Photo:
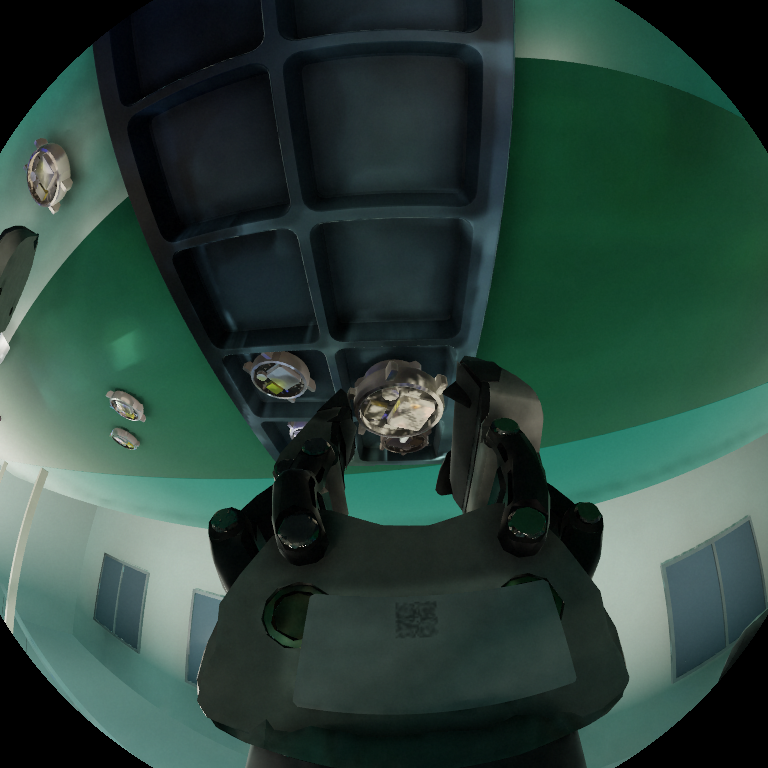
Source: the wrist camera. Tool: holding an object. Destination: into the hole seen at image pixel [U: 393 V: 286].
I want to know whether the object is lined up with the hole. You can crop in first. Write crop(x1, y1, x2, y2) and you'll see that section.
crop(240, 90, 570, 420)
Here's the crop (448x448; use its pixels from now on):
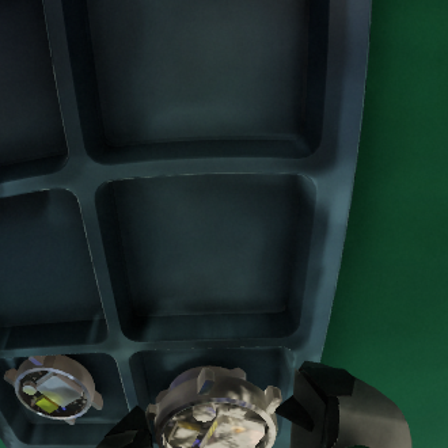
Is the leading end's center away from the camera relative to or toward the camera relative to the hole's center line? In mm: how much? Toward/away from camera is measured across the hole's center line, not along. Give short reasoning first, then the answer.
Leading end at [215, 414], hole at [208, 266]
Gap along the axis ≈ 33.3 mm
Pushed straight in, it lands at [212, 342]
Its miss has a component of 76.8 px away from the camera
Scale that way ≈ 2.33 px/mm
Offset = 76.8 / 2.33 = 33.0 mm
Final answer: away, 33.0 mm
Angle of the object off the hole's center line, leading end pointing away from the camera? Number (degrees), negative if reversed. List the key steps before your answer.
If it were straight, the object would be seen about 52° from end-on
It's seen about 49° from end-on
Its back end leans 52 - 49 = 3° toward the camera, so its leading end points away from the camera
Final answer: 3
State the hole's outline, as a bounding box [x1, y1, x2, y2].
[92, 175, 317, 342]
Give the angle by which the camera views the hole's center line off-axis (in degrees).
32°
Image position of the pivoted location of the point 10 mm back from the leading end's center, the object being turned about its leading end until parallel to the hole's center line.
[216, 441]
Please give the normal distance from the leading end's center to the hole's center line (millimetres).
32.9 mm
